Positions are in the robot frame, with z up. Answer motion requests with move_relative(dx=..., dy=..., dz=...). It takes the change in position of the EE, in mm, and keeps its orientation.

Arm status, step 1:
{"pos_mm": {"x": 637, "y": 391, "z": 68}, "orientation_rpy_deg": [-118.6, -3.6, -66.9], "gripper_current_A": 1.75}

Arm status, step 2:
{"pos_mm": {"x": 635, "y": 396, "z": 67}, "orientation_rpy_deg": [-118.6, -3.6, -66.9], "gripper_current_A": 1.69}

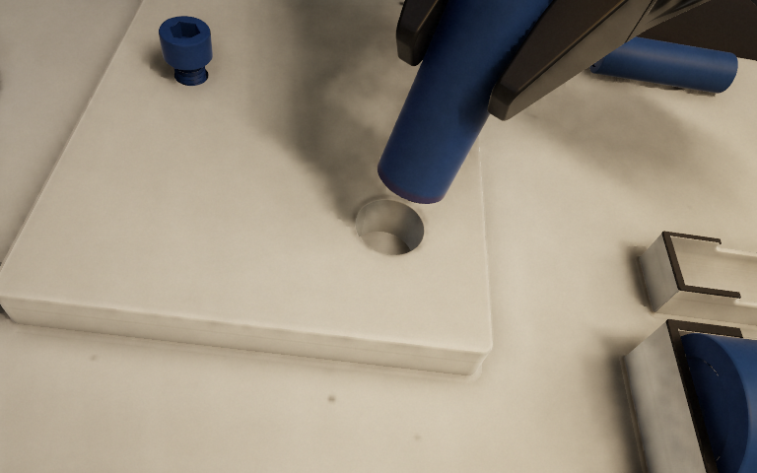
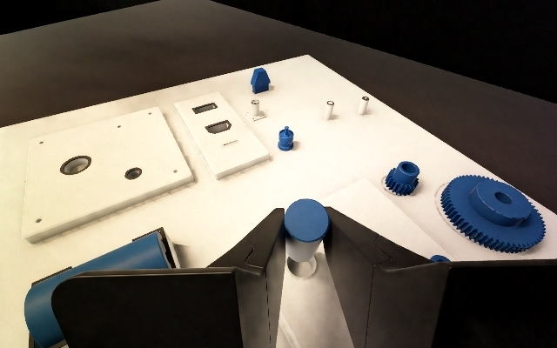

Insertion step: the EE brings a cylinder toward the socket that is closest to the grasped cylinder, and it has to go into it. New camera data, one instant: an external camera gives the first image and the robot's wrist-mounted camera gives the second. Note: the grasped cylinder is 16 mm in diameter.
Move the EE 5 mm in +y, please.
move_relative(dx=0, dy=5, dz=0)

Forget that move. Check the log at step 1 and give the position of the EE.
{"x": 637, "y": 391, "z": 68}

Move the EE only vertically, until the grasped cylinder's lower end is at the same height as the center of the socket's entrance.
move_relative(dx=0, dy=0, dz=-19)
